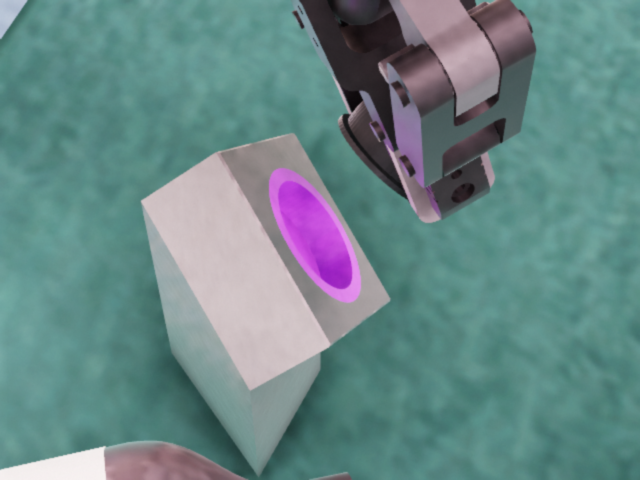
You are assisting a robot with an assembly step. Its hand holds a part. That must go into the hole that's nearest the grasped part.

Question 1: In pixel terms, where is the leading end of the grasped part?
[382, 160]
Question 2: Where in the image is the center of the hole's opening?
[316, 234]
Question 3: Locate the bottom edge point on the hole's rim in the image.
[347, 287]
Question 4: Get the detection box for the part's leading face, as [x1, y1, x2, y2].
[338, 117, 425, 204]
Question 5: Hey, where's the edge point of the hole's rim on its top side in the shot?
[284, 181]
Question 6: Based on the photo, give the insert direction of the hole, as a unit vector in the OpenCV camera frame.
[-0.80, 0.47, 0.37]
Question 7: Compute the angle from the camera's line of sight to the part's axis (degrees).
76
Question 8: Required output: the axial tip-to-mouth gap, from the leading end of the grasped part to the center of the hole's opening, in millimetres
25
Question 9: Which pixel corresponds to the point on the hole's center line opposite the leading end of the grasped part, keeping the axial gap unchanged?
[392, 189]
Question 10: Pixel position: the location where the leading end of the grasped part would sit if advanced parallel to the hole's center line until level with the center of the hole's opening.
[307, 205]
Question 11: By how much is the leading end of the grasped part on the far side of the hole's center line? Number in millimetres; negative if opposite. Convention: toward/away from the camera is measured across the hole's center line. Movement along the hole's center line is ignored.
5
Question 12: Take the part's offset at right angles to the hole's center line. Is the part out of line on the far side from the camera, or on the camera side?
On the far side from the camera, 5 mm.
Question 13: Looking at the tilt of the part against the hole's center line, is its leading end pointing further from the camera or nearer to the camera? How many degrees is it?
3° nearer
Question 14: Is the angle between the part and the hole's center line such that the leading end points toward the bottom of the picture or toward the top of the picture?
down
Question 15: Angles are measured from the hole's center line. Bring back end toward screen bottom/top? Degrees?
Toward screen bottom, 14°
